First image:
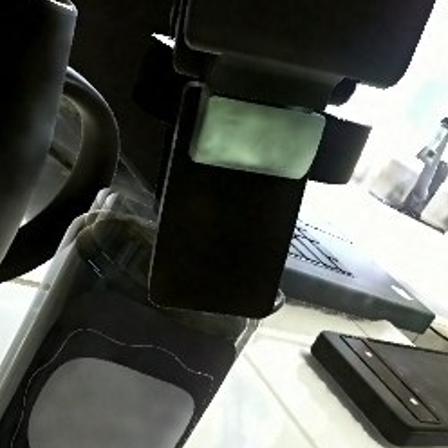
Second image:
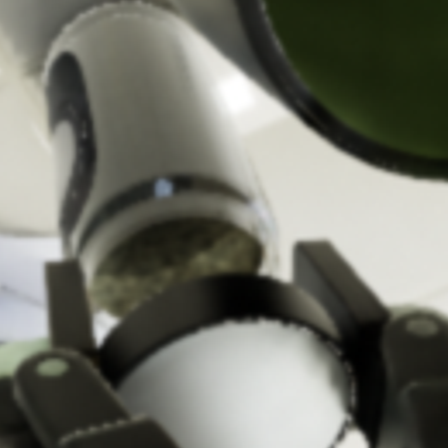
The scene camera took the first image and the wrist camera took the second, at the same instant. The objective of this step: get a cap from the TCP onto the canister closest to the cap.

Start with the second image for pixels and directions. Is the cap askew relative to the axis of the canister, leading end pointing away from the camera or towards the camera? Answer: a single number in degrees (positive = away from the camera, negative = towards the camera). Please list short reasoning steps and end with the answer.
If it were straight, the cap would be seen about 52° from end-on
It's seen about 43° from end-on
Its back end leans 52 - 43 = 9° towards the camera, so its leading end points away from the camera
=> 9
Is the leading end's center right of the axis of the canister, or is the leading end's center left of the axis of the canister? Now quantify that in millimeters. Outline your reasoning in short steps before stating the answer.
Leading end at (214, 379), canister at (176, 270)
Gap along the axis ≈ 28.4 mm
Pushed straight on, it lands at (186, 269)
Its miss has a component of 9.9 px right
Scale that way ≈ 5.1 px/mm
Offset = 9.9 / 5.1 = 1.9 mm
=> Right, 1.9 mm
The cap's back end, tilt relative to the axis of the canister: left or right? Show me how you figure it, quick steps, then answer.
Leading end at (214, 379)
10 mm back along its center line: (227, 418)
If it were straight, that would be at (225, 425)
The difference has a component of 2.4 px right
At about 6.07 px/mm, that's 2.4 / 6.07 = 0.4 mm
Its back end leans asin(0.4 / 10) = 2° that way, so its leading end points left
=> Right
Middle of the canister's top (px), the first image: (175, 261)
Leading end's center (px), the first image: (243, 137)
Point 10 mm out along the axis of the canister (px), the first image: (199, 220)
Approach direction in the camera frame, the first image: [-0.51, 0.81, 0.29]
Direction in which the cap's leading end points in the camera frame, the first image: [-0.37, 0.87, 0.33]
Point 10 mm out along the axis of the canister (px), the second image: (185, 306)
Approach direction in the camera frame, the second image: [-0.05, -0.62, 0.78]
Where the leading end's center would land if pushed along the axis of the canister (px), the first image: (174, 258)
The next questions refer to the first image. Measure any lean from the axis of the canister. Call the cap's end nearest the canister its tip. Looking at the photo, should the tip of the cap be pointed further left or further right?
It should be pointed further left.
